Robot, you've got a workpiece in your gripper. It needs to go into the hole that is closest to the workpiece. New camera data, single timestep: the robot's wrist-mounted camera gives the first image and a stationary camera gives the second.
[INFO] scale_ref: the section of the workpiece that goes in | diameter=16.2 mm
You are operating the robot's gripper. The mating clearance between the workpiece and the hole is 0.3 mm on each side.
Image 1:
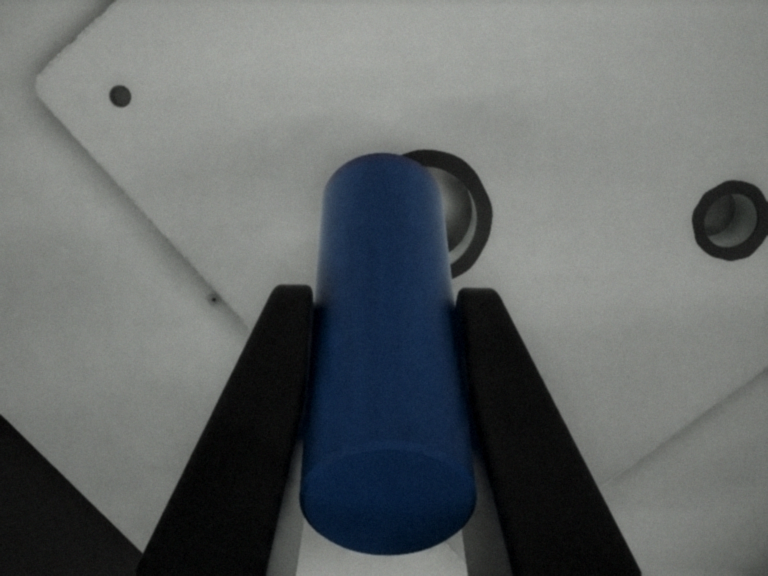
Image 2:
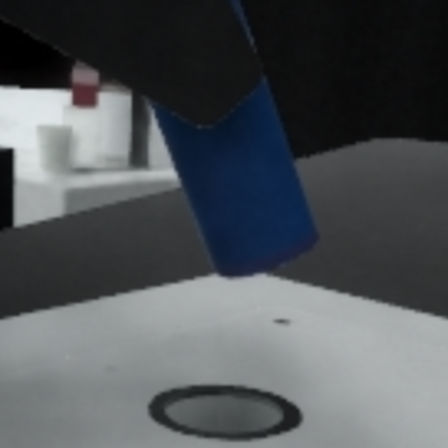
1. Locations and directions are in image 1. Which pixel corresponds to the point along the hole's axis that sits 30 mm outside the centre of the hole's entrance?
(435, 263)
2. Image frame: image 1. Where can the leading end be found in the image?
(382, 203)
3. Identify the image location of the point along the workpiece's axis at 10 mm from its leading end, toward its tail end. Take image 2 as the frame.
(244, 192)
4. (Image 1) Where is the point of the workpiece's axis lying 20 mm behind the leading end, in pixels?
(383, 296)
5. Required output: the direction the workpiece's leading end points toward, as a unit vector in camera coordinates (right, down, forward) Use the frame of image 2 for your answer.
[0.32, 0.89, 0.32]
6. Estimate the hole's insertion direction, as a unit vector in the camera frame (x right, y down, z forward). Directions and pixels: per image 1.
[-0.01, -0.25, 0.97]
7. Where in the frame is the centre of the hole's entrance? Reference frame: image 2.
(223, 410)
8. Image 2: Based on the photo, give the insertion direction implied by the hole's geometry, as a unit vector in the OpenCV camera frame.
[-0.07, 0.96, 0.26]
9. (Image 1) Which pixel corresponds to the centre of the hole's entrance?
(423, 220)
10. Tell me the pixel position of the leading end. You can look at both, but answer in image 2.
(267, 256)
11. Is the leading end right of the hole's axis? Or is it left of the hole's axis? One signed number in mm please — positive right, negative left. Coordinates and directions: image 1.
-6.7
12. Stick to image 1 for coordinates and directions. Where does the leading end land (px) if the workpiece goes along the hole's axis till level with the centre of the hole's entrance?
(381, 181)
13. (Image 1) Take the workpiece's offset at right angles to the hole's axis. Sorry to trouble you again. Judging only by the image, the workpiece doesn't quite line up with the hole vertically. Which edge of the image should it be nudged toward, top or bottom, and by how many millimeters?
Bottom, 6.2 mm
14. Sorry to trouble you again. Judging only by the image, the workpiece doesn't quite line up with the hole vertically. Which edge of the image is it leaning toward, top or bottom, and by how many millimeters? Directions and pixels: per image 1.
Top, 6.2 mm
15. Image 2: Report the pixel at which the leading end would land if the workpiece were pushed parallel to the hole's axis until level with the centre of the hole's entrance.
(256, 394)
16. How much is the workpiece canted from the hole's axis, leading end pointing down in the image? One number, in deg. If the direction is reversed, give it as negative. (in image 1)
-23
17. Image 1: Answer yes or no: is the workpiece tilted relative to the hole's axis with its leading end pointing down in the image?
No
